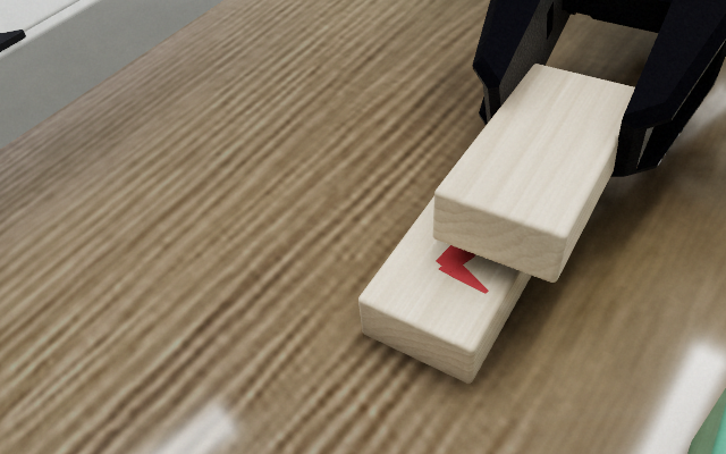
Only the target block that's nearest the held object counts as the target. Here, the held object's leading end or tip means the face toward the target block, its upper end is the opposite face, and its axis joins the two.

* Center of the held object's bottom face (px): [539, 183]
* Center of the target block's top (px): [472, 232]
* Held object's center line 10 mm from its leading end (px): [545, 149]
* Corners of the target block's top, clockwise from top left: [471, 141], [575, 174], [474, 351], [354, 297]
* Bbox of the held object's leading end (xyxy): [430, 107, 631, 286]
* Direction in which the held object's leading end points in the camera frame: [0.04, 0.73, 0.69]
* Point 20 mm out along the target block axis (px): [476, 167]
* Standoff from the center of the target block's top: 4.6 mm
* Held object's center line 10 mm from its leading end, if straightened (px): [544, 151]
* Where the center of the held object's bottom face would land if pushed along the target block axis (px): [536, 197]
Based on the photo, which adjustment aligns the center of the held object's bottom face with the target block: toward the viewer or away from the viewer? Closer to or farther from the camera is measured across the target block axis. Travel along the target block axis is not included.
Toward
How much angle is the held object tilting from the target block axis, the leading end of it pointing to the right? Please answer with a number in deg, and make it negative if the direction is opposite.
-1.2
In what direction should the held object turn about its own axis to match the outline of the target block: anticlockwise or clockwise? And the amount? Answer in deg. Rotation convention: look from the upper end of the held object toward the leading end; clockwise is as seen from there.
1.0° clockwise
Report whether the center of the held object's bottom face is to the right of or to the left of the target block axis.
Right
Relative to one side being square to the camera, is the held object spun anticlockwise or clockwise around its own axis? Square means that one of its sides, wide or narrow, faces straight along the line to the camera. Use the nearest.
Clockwise
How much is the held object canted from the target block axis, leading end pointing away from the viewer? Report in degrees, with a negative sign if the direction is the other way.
-3.9
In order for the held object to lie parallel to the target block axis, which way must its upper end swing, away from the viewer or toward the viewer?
Toward
